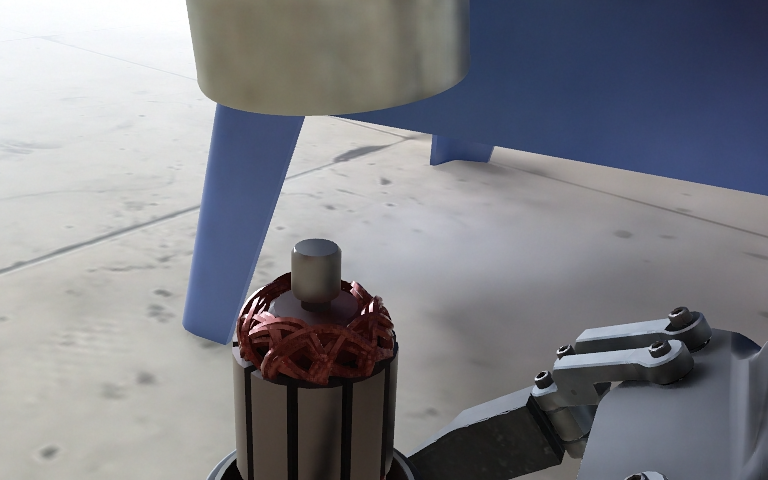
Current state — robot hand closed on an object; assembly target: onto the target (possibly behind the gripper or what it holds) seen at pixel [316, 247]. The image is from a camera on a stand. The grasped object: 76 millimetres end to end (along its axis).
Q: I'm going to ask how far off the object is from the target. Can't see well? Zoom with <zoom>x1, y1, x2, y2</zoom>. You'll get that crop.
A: <zoom>110, 0, 510, 400</zoom>
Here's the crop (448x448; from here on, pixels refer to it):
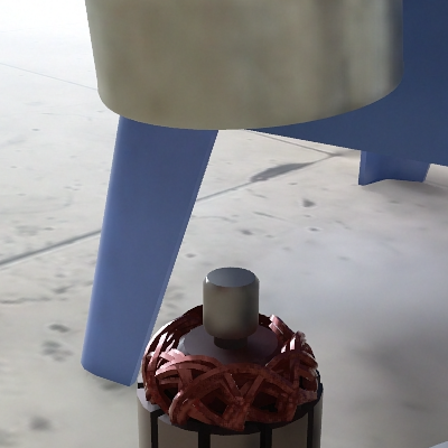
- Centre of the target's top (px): (231, 276)
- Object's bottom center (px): (252, 78)
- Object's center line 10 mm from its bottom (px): (247, 26)
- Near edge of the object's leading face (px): (254, 129)
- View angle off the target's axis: 66°
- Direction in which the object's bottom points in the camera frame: [0.05, 0.88, 0.47]
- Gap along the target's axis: 39.2 mm
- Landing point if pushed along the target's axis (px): (249, 262)
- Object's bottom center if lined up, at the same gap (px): (232, 86)
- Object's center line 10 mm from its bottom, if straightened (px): (252, 25)

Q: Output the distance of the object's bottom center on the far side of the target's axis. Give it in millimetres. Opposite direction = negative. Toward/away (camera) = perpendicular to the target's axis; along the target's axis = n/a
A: +7.5

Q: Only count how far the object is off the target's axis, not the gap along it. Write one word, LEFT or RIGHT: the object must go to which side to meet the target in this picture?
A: LEFT

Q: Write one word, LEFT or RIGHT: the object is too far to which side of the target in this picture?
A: RIGHT

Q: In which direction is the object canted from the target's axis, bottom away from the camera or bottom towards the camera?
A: Away

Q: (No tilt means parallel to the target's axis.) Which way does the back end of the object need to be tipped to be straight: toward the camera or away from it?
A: The back end needs to be tipped away from the camera.
